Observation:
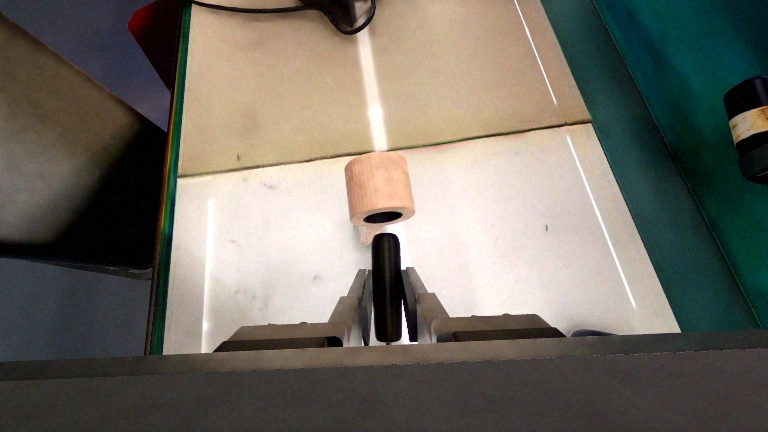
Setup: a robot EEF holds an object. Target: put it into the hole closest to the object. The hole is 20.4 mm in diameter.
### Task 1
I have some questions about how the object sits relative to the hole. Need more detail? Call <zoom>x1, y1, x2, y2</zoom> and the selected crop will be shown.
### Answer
<zoom>310, 190, 470, 350</zoom>
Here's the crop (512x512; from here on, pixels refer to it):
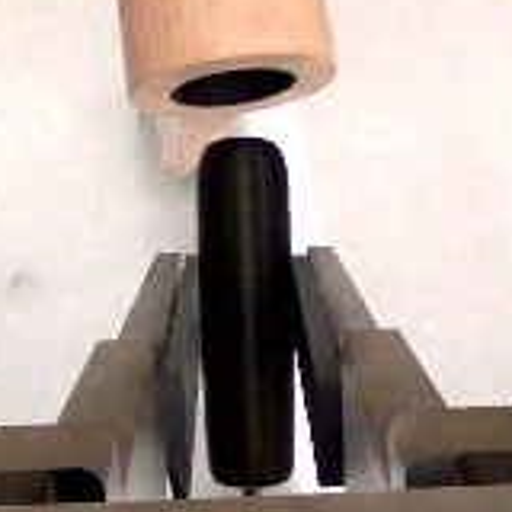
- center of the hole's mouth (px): (233, 89)
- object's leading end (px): (241, 141)
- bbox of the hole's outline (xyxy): [174, 69, 293, 106]
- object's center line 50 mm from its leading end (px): (251, 460)
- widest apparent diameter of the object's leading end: 79 px
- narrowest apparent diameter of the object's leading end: 16 px
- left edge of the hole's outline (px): (174, 97)
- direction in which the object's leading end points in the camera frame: [-0.03, -0.96, 0.27]
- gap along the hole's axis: 9 mm
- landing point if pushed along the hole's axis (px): (233, 88)
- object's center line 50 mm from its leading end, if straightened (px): (287, 457)
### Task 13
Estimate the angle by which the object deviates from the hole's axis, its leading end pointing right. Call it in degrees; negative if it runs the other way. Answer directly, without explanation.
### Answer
6
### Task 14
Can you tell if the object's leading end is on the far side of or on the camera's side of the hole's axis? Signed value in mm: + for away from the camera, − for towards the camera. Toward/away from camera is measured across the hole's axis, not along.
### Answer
0
